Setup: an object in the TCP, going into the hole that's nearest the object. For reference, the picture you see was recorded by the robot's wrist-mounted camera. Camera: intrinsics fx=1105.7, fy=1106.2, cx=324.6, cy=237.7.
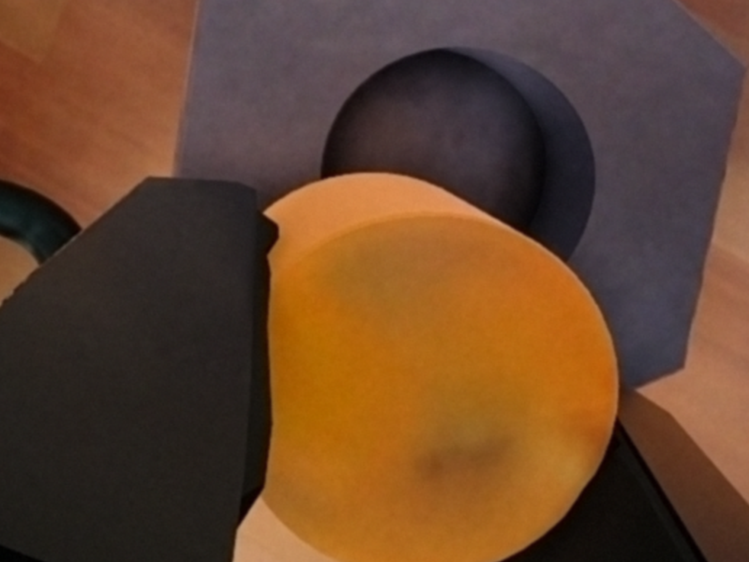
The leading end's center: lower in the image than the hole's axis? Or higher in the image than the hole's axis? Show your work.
Leading end at [369, 313], hole at [459, 182]
Gap along the axis ≈ 10.9 mm
Pushed straight in, it lands at [350, 288]
Its miss has a component of 104.3 px down in the image
Scale that way ≈ 9.94 px/mm
Offset = 104.3 / 9.94 = 10.5 mm
Final answer: lower
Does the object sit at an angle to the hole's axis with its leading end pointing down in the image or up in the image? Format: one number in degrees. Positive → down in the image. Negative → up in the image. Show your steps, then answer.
Leading end at [369, 313]
20 mm back along its center line: [416, 380]
If it were straight, that would be at [417, 375]
The difference has a component of 4.8 px down in the image
At about 13.41 px/mm, that's 4.8 / 13.41 = 0.4 mm
Its rear end leans asin(0.4 / 20) = 1° that way, so its leading end points up in the image
Final answer: -1
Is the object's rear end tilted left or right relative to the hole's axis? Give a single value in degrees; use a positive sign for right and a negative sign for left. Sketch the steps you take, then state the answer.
Leading end at [369, 313]
20 mm back along its center line: [416, 380]
If it were straight, that would be at [417, 375]
The difference has a component of 1.3 px left
At about 13.59 px/mm, that's 1.3 / 13.59 = 0.1 mm
Its rear end leans asin(0.1 / 20) = 0° that way
Final answer: 0
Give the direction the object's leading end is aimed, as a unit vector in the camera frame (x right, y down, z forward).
[-0.13, -0.18, 0.98]
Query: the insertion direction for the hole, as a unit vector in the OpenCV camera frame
[-0.14, -0.16, 0.98]
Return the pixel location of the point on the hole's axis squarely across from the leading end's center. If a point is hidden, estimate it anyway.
[490, 195]
